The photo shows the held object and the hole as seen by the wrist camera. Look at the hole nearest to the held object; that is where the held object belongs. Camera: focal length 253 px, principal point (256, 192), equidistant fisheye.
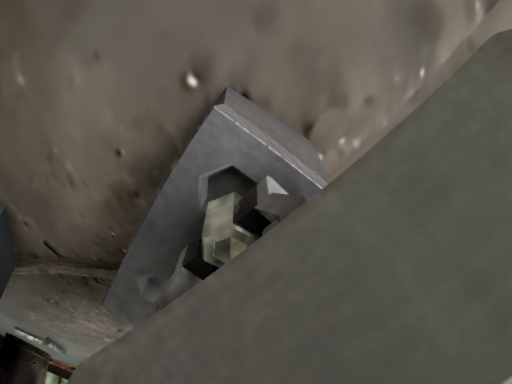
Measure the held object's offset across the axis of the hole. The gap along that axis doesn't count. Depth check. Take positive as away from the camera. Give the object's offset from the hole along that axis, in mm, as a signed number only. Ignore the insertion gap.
+7

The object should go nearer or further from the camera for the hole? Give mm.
Nearer, 7 mm.

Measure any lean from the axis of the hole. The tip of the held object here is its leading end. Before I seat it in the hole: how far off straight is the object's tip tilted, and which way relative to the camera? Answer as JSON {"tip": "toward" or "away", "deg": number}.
{"tip": "toward", "deg": 6}

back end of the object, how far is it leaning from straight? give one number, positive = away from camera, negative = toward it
+6°

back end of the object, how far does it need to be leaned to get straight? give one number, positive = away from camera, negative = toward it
-6°

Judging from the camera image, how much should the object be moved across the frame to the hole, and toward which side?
4 mm toward the left

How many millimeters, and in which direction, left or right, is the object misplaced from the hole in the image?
4 mm, right

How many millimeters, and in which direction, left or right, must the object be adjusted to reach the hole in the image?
4 mm, left

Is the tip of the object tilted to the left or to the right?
The tip is tilted to the left.
